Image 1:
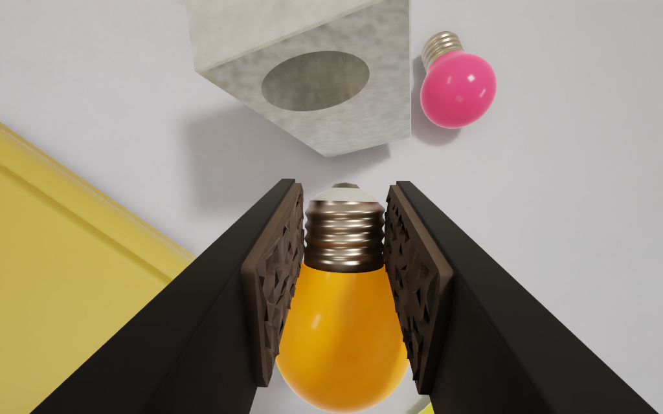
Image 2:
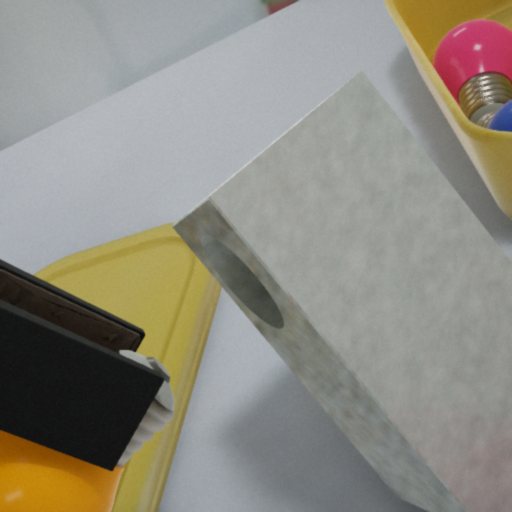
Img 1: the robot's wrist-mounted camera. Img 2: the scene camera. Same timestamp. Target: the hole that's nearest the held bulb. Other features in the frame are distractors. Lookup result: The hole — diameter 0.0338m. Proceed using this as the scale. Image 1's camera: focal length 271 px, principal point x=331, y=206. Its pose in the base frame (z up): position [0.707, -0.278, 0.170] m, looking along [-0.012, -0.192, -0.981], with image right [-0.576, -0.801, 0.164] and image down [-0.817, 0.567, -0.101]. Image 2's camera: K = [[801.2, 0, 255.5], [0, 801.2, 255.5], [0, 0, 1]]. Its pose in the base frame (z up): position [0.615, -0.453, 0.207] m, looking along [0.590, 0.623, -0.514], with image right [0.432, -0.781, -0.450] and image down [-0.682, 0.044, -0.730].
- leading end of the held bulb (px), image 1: x=345, y=182
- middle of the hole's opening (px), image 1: x=316, y=86
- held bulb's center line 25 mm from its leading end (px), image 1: x=343, y=262
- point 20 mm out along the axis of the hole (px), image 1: x=327, y=148
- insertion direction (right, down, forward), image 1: [-0.17, -0.98, 0.07]
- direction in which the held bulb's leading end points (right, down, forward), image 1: [0.02, -1.00, -0.02]
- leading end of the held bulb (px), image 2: x=163, y=365
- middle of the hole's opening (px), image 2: x=241, y=282
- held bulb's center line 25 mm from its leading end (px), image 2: x=91, y=429
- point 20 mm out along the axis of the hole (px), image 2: x=187, y=329
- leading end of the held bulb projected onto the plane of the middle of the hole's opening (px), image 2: x=250, y=288
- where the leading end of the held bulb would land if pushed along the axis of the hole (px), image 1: x=328, y=86
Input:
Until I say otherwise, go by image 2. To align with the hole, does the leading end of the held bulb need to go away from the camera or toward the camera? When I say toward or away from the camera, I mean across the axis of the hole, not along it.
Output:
away
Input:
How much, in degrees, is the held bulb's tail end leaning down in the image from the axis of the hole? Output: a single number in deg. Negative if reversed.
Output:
1
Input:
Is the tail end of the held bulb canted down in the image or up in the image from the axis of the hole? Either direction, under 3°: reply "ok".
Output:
ok
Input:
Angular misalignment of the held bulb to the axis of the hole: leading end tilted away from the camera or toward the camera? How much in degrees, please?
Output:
toward, 13°
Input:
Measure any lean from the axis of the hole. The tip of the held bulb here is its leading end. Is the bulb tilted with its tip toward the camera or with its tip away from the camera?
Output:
It's tilted 13° with its tip toward the camera.
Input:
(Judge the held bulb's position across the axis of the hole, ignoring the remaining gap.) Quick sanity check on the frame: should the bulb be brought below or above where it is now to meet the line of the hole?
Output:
Above
